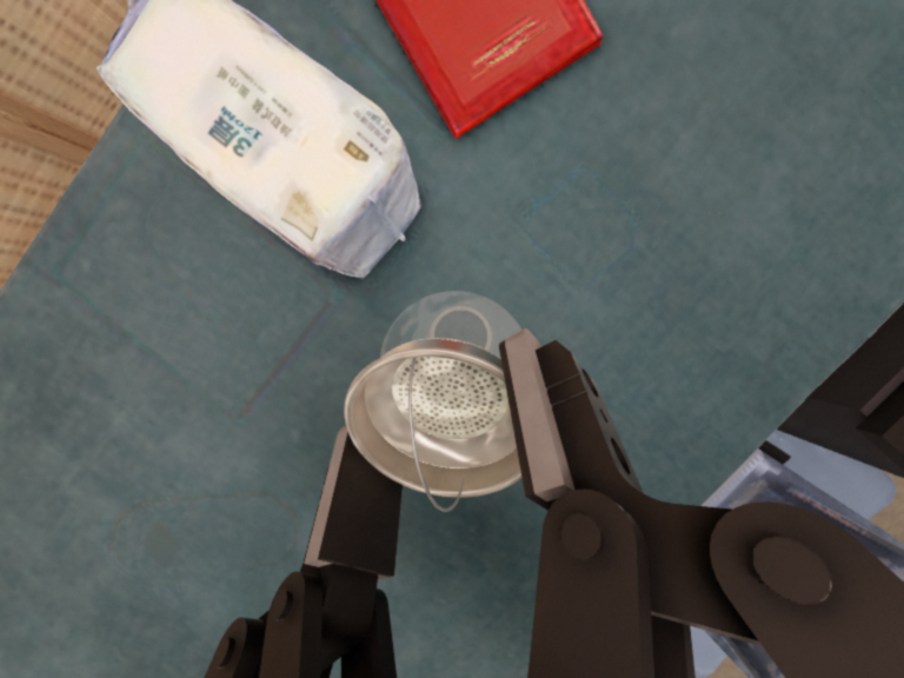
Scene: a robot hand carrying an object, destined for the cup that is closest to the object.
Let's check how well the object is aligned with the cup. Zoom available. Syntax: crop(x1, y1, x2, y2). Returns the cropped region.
crop(270, 230, 640, 600)
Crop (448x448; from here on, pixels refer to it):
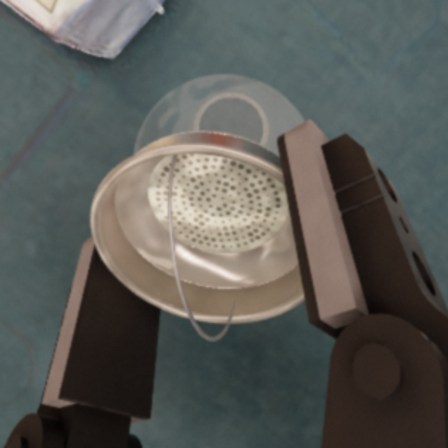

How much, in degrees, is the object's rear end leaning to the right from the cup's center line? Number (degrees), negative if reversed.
-6

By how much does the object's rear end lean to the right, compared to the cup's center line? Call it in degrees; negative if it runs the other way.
-6

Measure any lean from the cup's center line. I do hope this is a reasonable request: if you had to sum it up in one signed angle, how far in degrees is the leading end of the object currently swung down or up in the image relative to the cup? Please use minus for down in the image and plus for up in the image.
+26°

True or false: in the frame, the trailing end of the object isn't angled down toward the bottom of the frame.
False

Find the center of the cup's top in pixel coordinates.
[223, 167]

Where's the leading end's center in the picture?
[216, 201]

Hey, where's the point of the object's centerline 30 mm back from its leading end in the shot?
[191, 309]

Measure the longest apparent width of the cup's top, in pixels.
185 px

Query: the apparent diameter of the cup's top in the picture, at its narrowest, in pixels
181 px

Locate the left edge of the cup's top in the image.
[131, 166]

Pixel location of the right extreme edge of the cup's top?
[317, 167]

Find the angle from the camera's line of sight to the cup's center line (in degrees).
10°

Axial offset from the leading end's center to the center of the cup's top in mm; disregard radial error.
Can't tell exactly when looking along the axis: roughly 41 to 56 mm. A look from the side would settle it.

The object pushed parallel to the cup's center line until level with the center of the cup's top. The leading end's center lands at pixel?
[223, 168]

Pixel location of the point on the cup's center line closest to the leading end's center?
[217, 199]
